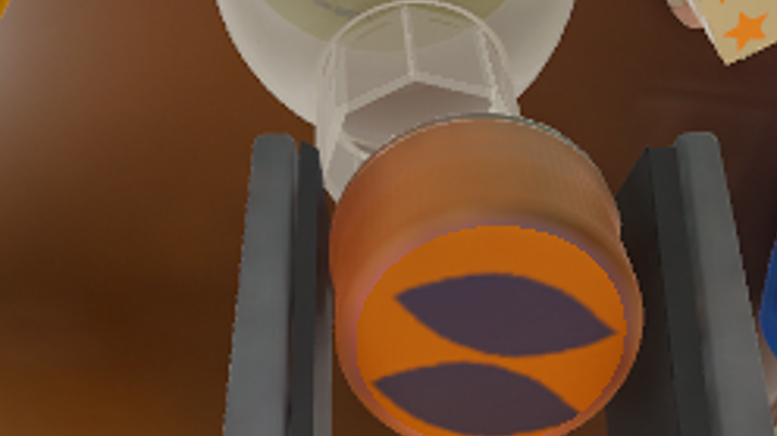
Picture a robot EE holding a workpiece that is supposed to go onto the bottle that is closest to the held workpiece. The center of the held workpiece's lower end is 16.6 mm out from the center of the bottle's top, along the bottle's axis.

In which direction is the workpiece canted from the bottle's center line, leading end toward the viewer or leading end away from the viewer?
away

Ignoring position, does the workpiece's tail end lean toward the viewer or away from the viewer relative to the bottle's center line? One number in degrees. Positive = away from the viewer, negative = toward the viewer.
-13

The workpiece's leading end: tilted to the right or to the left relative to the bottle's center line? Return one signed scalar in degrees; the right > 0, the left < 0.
1

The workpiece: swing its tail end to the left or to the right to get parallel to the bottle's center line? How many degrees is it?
right, 1 degree
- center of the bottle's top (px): (422, 163)
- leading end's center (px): (473, 243)
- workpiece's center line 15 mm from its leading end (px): (485, 315)
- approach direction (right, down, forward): [-0.06, -0.68, 0.73]
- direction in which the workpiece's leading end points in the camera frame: [-0.01, -0.50, 0.87]
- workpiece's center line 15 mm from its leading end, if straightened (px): (490, 339)
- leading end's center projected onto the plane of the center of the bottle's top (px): (457, 158)
